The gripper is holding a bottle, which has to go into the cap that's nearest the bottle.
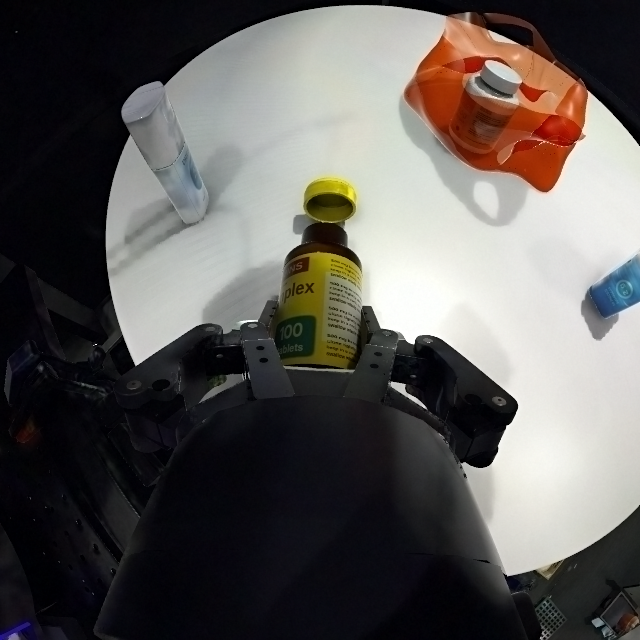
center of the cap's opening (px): (329, 208)
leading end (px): (324, 238)
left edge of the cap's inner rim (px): (305, 207)
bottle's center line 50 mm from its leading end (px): (320, 301)
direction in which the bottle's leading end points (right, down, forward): [0.06, -0.89, 0.46]
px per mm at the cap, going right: 1.3
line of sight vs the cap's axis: 53.8°
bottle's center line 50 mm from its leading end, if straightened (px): (320, 308)
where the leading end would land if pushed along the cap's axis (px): (327, 200)
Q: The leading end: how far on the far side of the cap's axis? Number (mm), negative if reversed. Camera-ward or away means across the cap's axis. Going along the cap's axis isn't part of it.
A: -9.6
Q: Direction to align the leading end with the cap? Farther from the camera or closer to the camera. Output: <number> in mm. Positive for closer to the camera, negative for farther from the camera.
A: -9.6
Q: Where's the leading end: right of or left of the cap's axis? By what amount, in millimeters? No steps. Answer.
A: left, 2.2 mm
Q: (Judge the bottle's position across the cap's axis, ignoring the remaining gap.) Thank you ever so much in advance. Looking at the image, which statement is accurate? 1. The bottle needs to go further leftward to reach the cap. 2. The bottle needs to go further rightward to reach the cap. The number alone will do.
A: 2
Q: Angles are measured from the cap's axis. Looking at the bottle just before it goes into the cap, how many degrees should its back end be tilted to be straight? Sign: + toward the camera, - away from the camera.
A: -11.0°
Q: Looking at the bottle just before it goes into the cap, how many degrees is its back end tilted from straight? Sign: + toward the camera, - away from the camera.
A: +11.0°
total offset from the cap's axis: 9.9 mm
